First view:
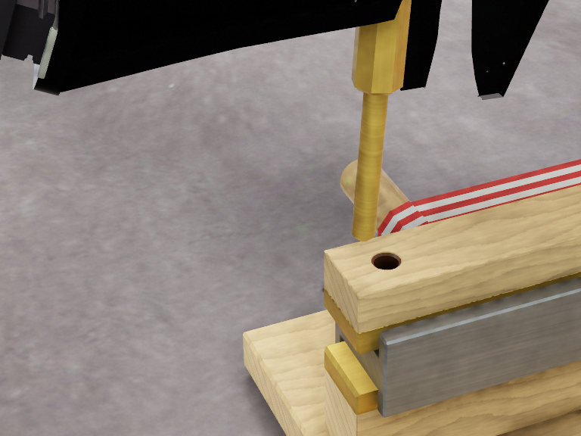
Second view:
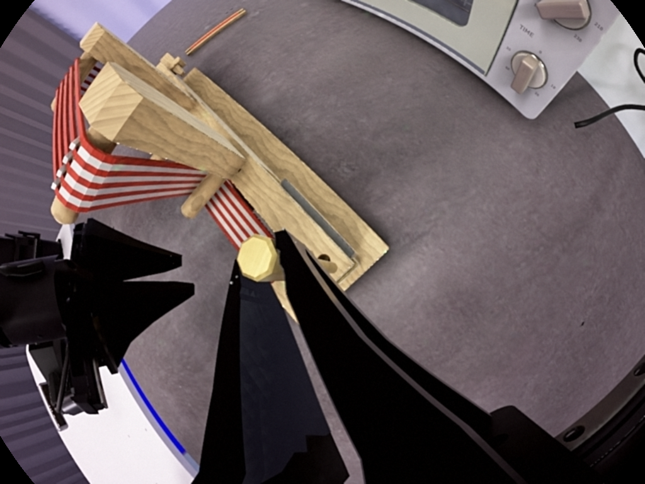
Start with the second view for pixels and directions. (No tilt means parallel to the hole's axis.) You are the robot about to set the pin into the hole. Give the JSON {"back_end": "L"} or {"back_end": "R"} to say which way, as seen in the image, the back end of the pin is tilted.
{"back_end": "L"}

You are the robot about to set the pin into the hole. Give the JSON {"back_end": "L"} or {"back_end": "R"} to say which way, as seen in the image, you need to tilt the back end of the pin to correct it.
{"back_end": "R"}

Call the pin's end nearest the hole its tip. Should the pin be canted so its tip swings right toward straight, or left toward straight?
Left

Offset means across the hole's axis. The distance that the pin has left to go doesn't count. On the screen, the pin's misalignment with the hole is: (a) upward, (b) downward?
(b) downward

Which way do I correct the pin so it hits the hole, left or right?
left

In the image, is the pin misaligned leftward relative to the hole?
No

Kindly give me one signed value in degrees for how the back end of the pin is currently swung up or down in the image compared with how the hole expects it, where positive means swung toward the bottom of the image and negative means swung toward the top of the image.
-2.3°
